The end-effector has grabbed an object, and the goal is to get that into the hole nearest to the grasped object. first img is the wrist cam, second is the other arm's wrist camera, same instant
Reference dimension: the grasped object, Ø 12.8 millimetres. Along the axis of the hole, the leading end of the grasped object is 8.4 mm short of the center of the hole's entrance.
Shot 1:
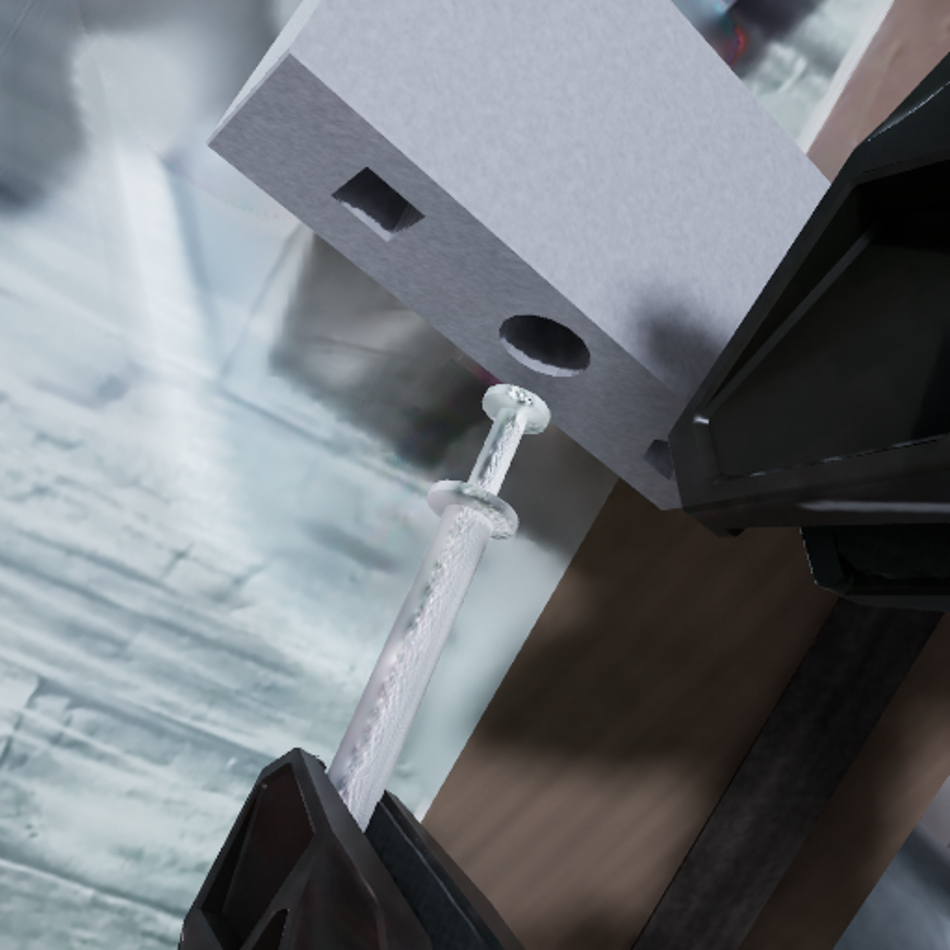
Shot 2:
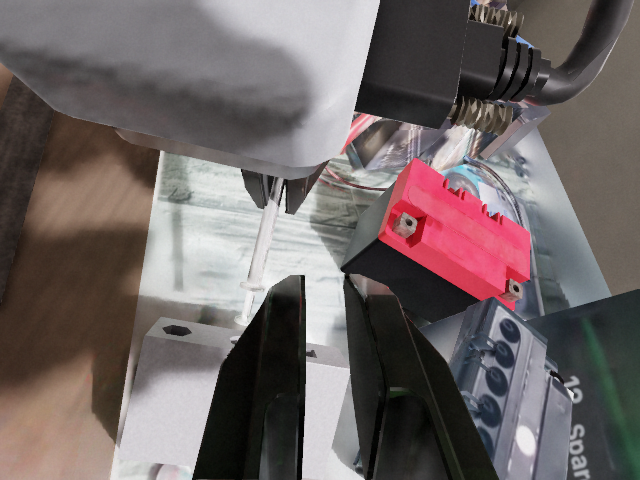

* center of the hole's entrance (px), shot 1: [544, 346]
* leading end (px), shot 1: [517, 405]
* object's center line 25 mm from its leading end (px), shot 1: [453, 555]
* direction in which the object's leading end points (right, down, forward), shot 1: [0.36, -0.83, 0.43]
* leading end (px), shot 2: [244, 322]
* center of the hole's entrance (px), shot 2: [243, 341]
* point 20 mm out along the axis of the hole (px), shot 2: [253, 302]
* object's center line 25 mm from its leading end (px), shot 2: [256, 272]
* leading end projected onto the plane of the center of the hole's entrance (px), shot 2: [240, 338]
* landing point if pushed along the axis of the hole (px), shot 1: [537, 359]
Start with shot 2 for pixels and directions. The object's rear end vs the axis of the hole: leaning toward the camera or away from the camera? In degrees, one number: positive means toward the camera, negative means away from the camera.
1
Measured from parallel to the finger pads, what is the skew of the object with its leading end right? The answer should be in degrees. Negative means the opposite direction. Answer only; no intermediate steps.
1
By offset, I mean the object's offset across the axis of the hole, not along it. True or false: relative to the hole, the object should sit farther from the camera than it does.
False
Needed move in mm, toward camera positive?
3.4 mm
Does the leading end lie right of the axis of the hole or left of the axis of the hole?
left
